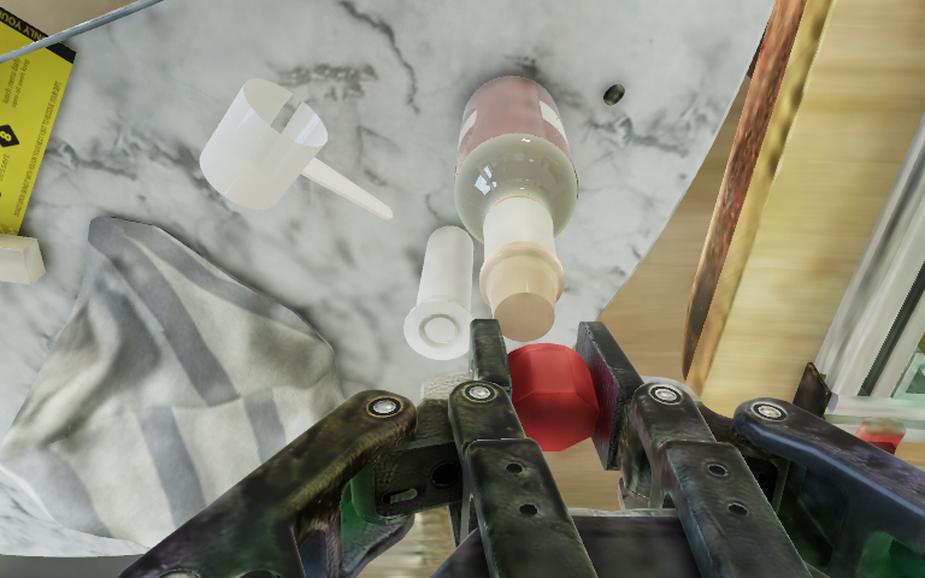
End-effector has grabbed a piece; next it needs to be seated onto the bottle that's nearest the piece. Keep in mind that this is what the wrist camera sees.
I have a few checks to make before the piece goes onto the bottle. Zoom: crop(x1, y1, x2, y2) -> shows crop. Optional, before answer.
crop(430, 210, 670, 450)
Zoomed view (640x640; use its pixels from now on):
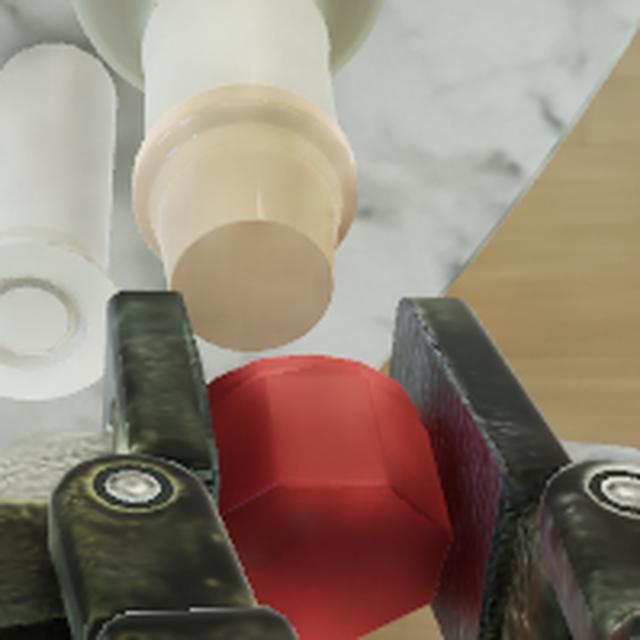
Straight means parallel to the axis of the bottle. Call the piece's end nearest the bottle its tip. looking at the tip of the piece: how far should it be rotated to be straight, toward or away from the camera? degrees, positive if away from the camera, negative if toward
+9°
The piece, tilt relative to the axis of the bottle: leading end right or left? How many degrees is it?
Left, 3°
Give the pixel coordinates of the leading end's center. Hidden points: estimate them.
x=293, y=441
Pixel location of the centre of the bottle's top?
x=251, y=288
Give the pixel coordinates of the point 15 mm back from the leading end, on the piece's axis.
x=315, y=571
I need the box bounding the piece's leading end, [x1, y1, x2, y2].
[168, 352, 418, 521]
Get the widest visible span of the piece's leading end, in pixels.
251 px
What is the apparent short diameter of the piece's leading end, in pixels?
165 px
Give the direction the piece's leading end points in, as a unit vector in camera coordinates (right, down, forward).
[-0.03, -0.66, 0.75]
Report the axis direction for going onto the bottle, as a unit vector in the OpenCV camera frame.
[0.04, -0.54, 0.84]
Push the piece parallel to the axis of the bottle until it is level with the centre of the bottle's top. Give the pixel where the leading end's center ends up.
x=278, y=281
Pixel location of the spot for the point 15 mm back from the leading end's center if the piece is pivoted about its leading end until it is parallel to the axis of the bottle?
x=304, y=553
